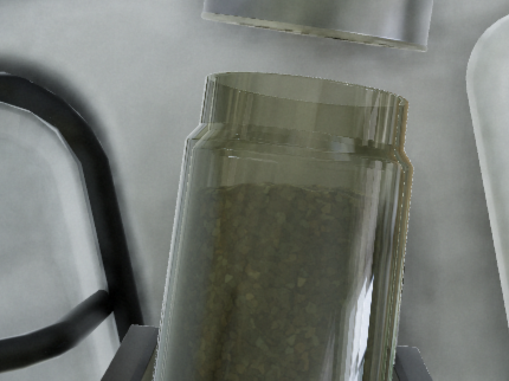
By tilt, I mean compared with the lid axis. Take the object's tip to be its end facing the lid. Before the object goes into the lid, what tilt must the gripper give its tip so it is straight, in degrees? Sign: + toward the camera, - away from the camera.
+11°
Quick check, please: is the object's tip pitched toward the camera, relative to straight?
No
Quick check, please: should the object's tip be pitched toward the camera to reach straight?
Yes
